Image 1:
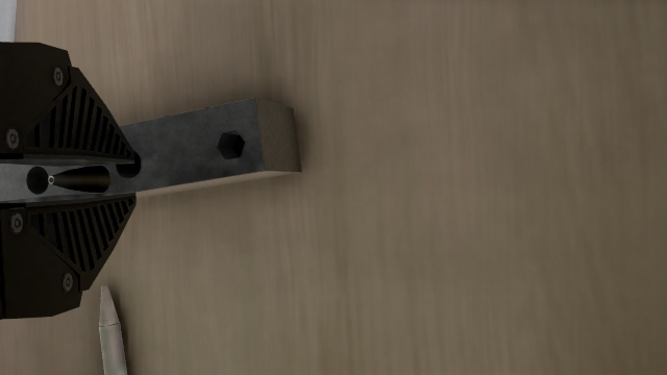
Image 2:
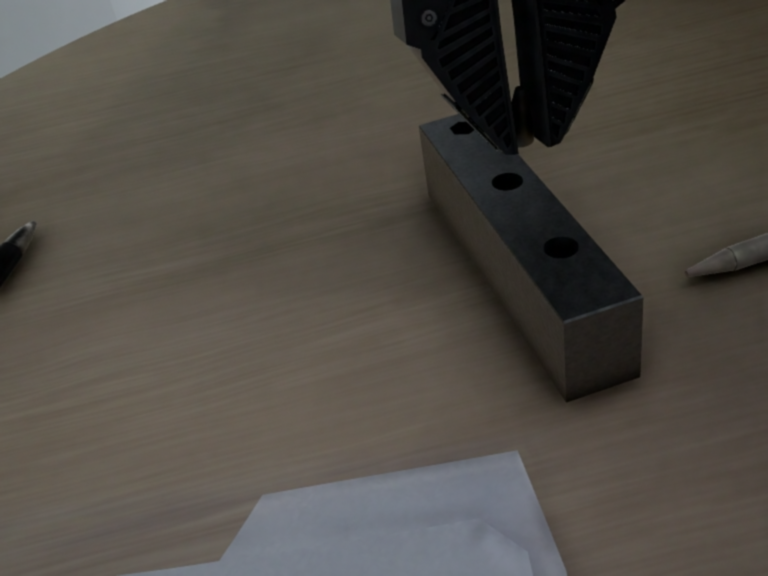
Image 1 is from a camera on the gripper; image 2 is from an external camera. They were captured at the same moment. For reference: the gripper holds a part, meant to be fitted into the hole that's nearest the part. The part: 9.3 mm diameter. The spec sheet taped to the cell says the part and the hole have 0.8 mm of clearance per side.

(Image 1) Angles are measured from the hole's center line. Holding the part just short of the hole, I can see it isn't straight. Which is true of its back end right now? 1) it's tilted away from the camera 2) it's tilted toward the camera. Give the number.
1
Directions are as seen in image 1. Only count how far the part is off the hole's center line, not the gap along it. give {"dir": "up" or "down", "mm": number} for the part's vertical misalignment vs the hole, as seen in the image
{"dir": "down", "mm": 6}
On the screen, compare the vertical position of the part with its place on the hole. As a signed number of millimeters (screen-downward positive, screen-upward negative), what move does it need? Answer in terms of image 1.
-6 mm
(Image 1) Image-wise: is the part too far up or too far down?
Too far down
